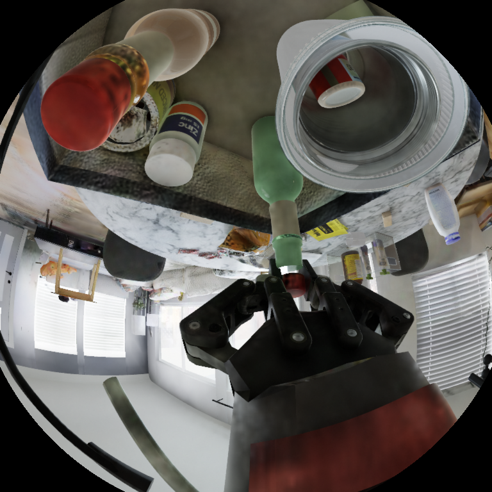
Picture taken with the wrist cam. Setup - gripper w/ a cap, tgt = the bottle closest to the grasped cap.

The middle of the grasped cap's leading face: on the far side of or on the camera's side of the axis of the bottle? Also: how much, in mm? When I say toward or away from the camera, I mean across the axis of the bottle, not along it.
Unclear from this view: probably between 2 mm to the far side and 17 mm to the far side. I'd look again from closer, or from another side.
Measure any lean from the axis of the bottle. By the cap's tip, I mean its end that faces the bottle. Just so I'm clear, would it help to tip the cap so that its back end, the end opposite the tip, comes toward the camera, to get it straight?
No
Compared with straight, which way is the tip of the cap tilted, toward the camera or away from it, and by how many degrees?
Away from the camera, 16°
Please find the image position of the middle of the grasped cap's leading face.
[290, 279]
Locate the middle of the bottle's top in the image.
[289, 268]
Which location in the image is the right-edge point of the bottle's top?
[303, 267]
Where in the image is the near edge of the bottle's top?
[289, 265]
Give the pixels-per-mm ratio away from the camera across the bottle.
0.3
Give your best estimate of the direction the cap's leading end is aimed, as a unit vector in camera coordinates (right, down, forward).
[0.03, -0.80, 0.59]
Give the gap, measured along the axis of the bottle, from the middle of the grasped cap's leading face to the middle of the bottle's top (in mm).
7 mm
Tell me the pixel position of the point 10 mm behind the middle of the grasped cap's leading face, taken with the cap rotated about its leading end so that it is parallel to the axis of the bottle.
[291, 291]
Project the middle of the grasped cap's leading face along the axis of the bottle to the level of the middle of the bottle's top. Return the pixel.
[289, 270]
